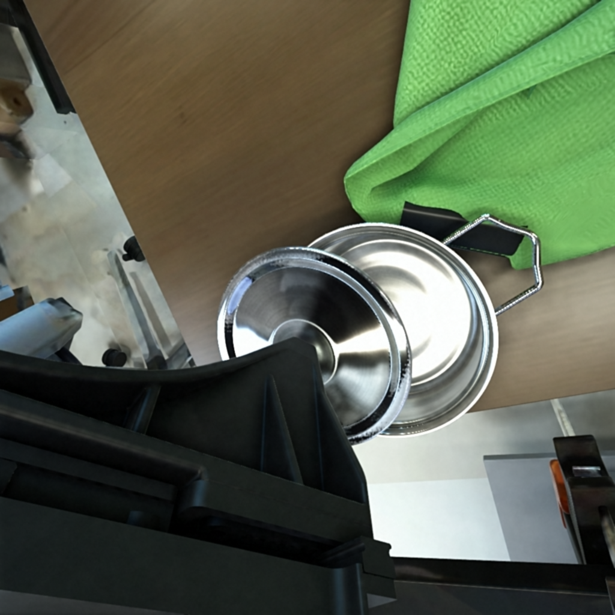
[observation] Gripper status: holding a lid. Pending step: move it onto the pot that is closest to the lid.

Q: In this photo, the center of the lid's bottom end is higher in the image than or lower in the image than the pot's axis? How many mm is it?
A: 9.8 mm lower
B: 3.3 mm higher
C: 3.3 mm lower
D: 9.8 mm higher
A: A
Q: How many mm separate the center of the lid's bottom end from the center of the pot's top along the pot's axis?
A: 4.6 mm
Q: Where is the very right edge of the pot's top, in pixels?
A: (497, 356)
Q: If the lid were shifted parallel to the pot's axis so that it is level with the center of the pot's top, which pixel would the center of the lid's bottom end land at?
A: (309, 348)
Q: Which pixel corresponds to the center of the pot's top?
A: (372, 338)
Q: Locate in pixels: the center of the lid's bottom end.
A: (305, 351)
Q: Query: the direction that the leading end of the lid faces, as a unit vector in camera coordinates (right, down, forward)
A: [0.44, -0.30, 0.85]
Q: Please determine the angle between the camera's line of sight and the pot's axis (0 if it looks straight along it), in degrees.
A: 25
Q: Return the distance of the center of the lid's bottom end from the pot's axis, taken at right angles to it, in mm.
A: 31.4
